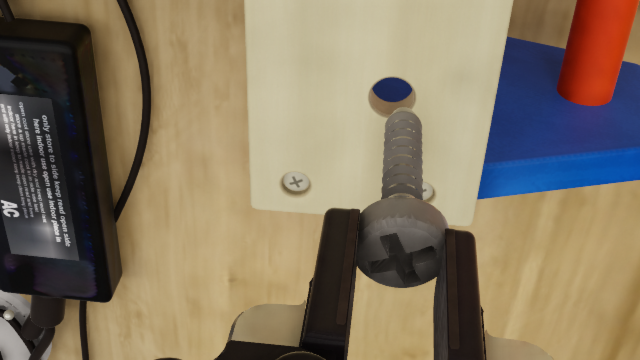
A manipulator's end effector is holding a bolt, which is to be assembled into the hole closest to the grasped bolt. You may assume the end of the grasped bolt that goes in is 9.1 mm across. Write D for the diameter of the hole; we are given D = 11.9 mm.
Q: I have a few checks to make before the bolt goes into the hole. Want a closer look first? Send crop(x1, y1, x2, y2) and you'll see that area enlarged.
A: crop(300, 0, 560, 260)
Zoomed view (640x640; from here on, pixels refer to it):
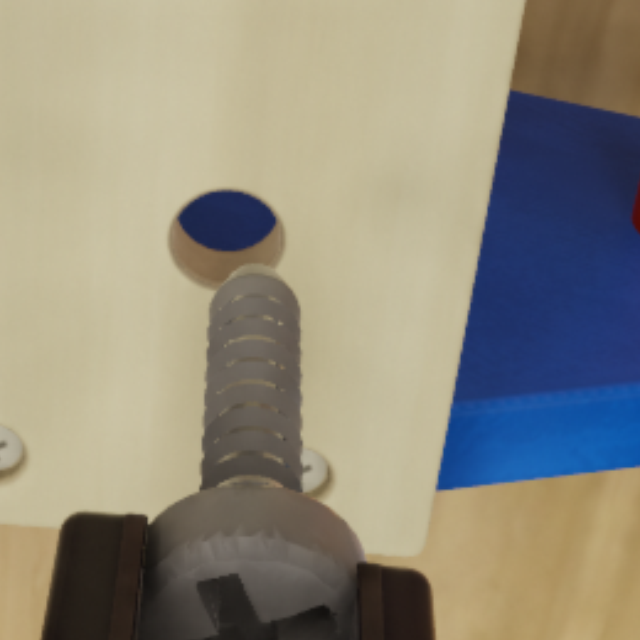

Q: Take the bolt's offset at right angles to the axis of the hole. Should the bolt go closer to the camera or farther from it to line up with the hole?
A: Farther

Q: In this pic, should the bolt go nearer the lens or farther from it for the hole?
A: Farther

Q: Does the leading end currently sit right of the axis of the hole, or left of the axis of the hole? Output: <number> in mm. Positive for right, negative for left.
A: 3.2

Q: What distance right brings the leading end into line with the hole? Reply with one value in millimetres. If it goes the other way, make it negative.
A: -3.2

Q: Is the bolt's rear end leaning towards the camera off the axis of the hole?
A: no

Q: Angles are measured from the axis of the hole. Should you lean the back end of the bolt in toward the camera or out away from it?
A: toward
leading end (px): (255, 286)
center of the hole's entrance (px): (226, 241)
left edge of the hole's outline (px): (171, 240)
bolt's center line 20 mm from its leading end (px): (252, 409)
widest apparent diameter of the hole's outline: 109 px
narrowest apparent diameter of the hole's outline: 95 px
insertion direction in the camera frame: [0.10, -0.58, 0.81]
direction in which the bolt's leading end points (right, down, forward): [0.09, -0.64, 0.77]
